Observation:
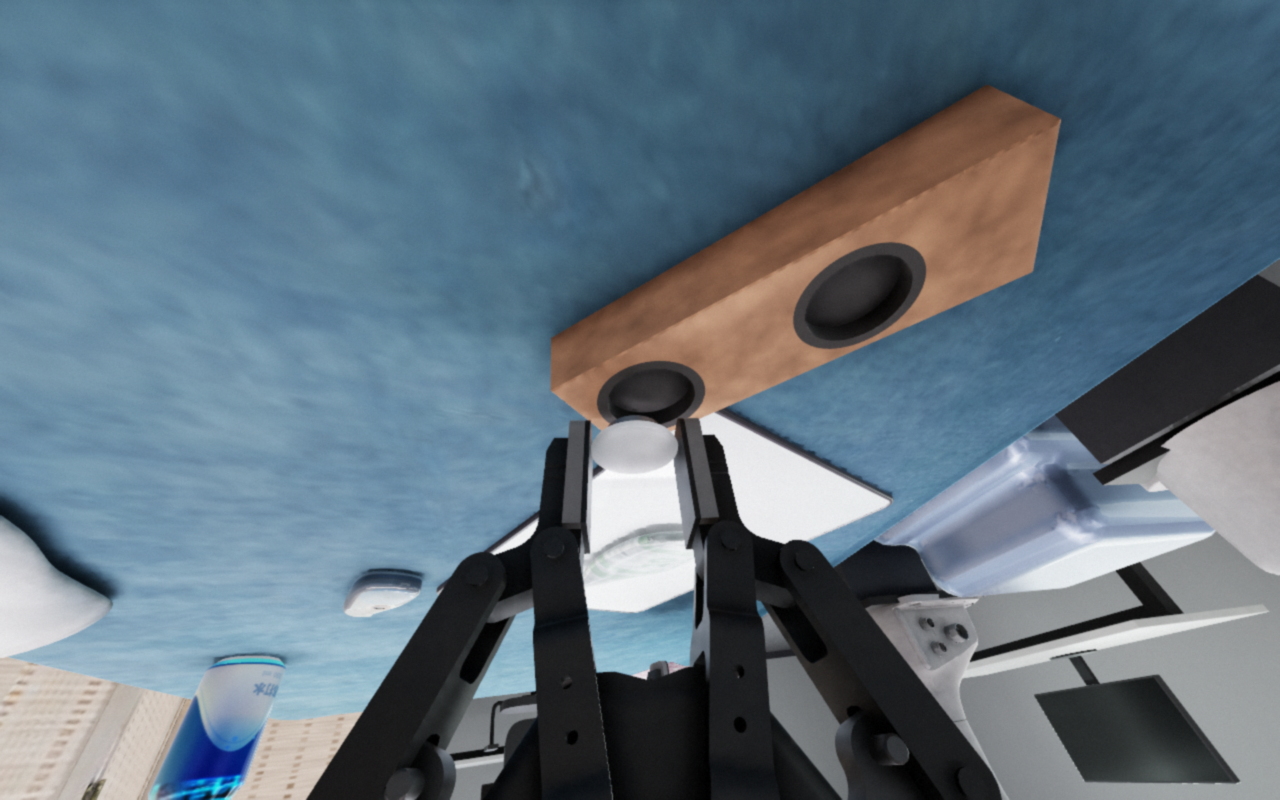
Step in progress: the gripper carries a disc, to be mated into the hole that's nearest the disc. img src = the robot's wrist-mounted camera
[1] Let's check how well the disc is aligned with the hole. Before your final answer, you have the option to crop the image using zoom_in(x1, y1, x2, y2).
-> zoom_in(530, 310, 750, 530)
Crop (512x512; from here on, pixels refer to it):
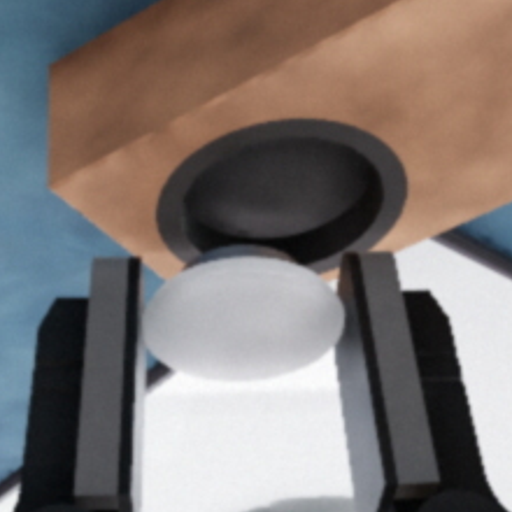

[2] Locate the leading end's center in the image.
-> (240, 283)

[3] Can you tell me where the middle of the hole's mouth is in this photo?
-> (282, 208)

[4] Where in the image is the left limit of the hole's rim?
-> (181, 225)

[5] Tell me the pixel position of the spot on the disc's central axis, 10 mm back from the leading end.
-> (244, 340)

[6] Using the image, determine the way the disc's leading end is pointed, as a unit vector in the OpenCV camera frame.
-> [-0.06, -0.78, 0.62]

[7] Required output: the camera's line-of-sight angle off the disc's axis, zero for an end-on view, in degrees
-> 55°

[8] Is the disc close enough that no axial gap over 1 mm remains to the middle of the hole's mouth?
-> No

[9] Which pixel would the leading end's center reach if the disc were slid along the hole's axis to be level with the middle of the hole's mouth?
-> (230, 212)

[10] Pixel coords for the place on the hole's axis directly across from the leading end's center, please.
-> (295, 278)

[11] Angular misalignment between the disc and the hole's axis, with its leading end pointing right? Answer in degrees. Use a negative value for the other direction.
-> 4

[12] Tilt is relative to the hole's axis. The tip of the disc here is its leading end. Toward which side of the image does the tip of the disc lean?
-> Right

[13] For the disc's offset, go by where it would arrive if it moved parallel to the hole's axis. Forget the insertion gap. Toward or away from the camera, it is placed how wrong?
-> Too much toward the camera

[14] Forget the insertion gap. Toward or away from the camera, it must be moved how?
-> Away from the camera

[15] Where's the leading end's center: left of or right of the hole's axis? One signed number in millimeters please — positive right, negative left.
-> -8.3
